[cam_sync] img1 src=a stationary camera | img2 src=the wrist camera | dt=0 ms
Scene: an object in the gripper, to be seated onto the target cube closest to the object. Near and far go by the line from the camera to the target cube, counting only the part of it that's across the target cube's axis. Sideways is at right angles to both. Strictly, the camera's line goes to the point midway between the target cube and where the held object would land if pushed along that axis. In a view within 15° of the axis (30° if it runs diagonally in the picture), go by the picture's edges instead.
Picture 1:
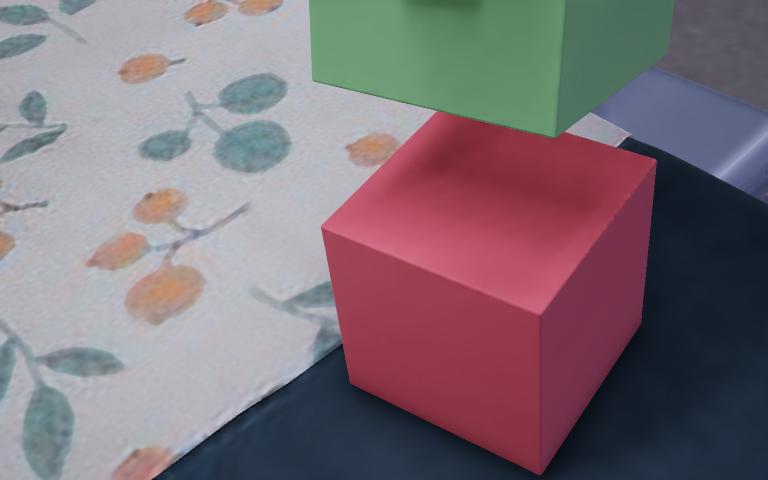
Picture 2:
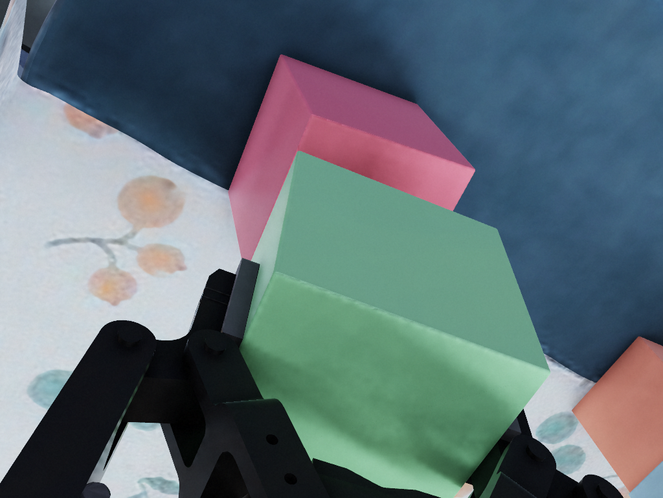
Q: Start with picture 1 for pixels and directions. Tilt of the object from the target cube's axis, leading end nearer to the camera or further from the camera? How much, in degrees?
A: 14 degrees nearer
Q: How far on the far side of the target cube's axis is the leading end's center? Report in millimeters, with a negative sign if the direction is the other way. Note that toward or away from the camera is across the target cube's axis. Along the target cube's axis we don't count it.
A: 10.2
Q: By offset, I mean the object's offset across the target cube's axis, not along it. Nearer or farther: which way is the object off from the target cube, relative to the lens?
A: Farther
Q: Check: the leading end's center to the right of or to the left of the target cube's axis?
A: Right
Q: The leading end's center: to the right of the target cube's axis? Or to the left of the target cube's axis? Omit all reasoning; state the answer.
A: Right
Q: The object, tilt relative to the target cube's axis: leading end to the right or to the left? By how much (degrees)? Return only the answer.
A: 4 degrees left
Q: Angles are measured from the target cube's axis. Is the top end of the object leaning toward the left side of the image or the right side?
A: Right side
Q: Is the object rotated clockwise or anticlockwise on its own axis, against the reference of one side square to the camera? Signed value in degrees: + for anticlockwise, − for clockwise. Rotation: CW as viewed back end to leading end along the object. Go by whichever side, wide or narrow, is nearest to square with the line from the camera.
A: -29
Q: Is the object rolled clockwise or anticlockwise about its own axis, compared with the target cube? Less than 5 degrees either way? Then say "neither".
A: neither
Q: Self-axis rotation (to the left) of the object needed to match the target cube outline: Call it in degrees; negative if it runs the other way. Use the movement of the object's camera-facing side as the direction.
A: 1
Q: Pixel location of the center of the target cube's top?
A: (490, 191)
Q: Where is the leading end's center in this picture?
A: (494, 68)
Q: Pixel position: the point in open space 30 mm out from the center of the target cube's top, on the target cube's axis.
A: (486, 105)
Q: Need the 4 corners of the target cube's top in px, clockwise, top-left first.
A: (317, 226), (450, 95), (659, 158), (541, 316)
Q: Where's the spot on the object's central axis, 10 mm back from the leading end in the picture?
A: (495, 31)
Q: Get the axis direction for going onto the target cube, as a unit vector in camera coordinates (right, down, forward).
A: [0.10, 0.73, 0.67]
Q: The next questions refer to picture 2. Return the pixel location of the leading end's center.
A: (355, 275)
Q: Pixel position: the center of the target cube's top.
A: (359, 223)
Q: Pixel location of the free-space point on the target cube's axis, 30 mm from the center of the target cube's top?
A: (381, 266)
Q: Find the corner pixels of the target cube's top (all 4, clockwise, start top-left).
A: (311, 113), (477, 169), (398, 311), (242, 277)
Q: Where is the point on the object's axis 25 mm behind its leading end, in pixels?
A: (355, 319)
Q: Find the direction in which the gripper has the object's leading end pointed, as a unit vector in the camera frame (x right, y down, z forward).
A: [0.03, -0.51, 0.86]
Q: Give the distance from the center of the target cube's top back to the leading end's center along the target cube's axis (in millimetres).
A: 34.6
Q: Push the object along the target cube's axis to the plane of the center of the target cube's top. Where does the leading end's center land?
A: (333, 224)
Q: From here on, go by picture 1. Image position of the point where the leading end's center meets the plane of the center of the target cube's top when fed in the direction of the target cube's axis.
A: (497, 168)
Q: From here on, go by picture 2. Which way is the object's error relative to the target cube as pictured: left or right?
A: Left
